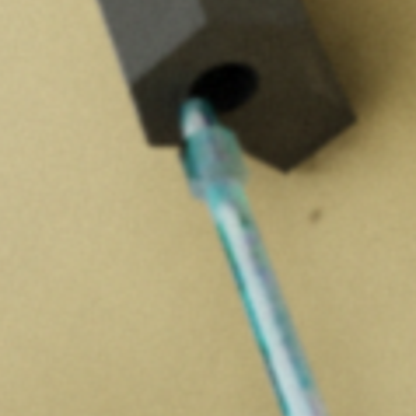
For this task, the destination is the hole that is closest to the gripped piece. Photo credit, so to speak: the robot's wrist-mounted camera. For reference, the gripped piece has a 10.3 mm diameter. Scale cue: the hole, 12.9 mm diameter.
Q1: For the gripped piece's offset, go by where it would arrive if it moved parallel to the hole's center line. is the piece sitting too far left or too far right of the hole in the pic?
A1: too far left
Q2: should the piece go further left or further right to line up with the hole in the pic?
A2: further right
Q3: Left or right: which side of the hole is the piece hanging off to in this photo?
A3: left
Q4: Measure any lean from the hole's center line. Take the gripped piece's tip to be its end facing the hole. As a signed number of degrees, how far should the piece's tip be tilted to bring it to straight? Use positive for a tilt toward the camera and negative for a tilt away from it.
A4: +5.5°
